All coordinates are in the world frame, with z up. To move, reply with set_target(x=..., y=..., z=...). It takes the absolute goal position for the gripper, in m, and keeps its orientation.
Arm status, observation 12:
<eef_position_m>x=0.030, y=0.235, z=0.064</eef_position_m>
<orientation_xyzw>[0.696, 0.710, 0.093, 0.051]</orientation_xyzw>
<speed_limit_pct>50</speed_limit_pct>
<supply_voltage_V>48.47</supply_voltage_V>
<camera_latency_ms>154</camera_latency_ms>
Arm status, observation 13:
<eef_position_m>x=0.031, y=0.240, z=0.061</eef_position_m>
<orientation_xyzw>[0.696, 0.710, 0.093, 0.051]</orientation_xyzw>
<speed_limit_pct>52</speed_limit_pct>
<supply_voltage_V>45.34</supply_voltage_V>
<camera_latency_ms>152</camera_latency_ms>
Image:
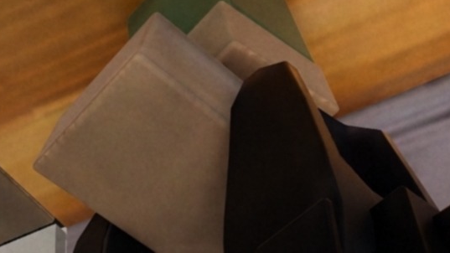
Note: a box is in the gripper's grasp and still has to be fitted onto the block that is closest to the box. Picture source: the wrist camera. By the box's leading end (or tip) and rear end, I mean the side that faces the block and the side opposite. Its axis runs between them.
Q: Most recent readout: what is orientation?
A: [0.696, 0.710, 0.093, 0.051]
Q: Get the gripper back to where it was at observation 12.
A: set_target(x=0.030, y=0.235, z=0.064)
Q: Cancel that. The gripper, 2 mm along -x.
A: set_target(x=0.029, y=0.240, z=0.061)
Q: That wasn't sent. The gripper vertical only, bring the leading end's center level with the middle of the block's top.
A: set_target(x=0.031, y=0.240, z=0.049)
